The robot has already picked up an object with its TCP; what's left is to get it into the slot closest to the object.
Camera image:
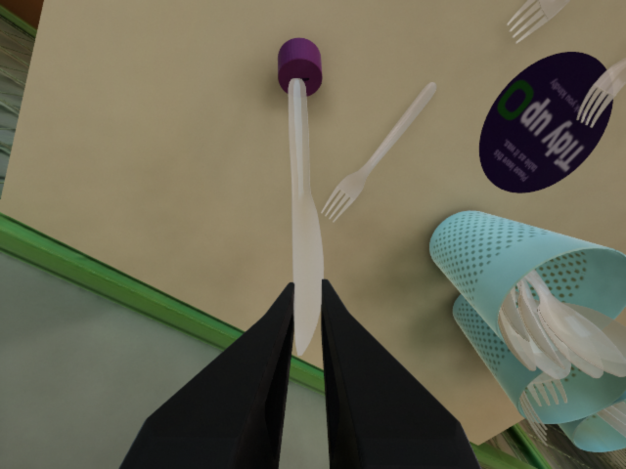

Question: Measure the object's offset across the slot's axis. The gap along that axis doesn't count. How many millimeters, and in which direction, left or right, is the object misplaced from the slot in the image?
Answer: 3 mm, left
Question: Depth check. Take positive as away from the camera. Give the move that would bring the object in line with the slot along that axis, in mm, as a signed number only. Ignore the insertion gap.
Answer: +6
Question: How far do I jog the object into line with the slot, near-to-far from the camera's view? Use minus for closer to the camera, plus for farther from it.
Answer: +6 mm
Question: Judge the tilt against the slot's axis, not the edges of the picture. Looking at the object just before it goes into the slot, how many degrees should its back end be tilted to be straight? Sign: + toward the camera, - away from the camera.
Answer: -6°
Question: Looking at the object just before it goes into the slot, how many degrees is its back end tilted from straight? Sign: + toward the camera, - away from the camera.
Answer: +6°
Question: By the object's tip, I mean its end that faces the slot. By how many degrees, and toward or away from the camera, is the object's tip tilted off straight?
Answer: 6 degrees, away from the camera.
